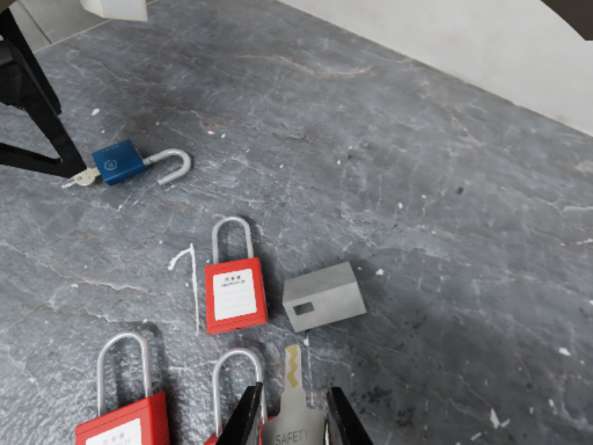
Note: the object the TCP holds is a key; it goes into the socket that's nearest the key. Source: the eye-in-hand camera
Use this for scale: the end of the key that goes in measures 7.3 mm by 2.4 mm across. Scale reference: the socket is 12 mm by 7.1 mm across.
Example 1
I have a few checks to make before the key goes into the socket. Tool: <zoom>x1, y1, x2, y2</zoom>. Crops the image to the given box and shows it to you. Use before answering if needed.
<zoom>190, 240, 370, 420</zoom>
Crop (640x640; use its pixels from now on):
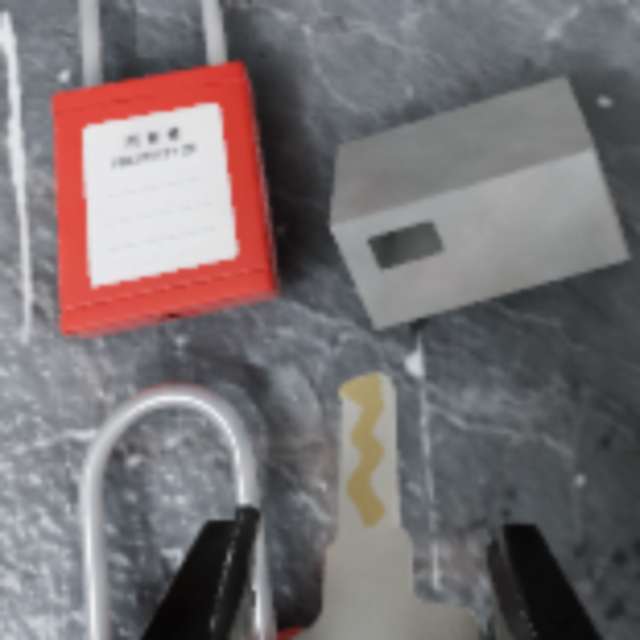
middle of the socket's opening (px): (406, 245)
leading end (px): (366, 380)
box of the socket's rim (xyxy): [366, 219, 445, 270]
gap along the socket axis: 31 mm
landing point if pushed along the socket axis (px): (372, 235)
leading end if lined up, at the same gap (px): (409, 391)
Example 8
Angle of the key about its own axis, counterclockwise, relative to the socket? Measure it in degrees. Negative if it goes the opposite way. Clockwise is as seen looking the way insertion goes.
-2
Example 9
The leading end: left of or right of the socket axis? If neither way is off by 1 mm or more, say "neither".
left
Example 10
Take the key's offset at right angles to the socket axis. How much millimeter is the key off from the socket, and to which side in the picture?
6 mm to the left
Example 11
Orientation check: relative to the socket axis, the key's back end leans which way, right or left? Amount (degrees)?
right, 2°
